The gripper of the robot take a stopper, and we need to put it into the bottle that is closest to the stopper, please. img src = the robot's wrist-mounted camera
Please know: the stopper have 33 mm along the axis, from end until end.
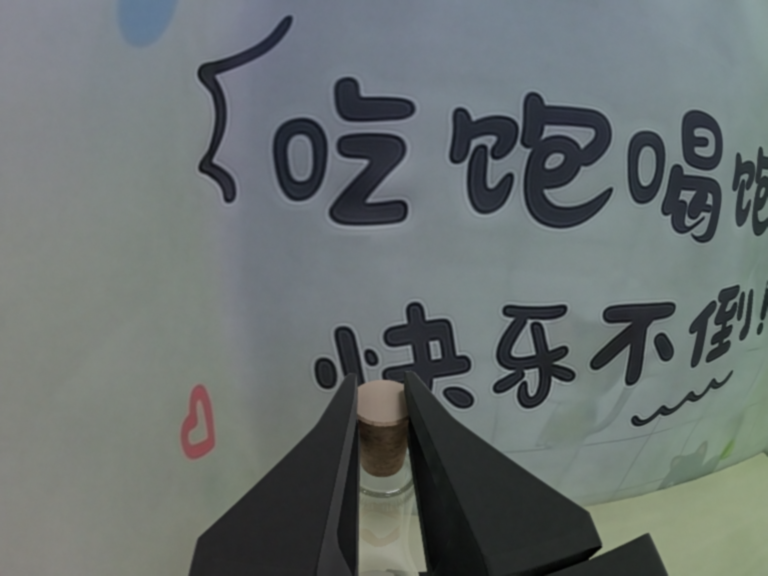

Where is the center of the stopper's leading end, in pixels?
[381, 461]
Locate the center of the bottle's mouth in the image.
[382, 467]
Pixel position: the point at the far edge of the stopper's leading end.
[382, 445]
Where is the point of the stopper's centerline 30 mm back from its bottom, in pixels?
[383, 407]
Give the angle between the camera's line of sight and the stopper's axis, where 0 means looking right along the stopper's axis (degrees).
38 deg
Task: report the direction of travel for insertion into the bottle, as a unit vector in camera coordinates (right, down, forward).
[-0.02, 0.94, 0.35]
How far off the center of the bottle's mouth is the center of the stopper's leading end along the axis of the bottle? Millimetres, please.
2.0 mm
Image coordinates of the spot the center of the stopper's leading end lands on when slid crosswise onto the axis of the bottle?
[382, 464]
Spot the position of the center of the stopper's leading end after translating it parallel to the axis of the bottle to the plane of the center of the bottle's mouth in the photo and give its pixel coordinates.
[381, 464]
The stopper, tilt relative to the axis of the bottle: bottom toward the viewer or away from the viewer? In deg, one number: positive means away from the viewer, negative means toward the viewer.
2
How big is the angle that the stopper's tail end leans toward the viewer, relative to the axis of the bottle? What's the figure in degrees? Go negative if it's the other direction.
2
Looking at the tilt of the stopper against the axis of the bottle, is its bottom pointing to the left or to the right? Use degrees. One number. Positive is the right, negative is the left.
0
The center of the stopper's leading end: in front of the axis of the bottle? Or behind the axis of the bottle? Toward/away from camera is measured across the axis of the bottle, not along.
Behind
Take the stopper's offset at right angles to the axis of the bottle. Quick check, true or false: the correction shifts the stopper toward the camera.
True
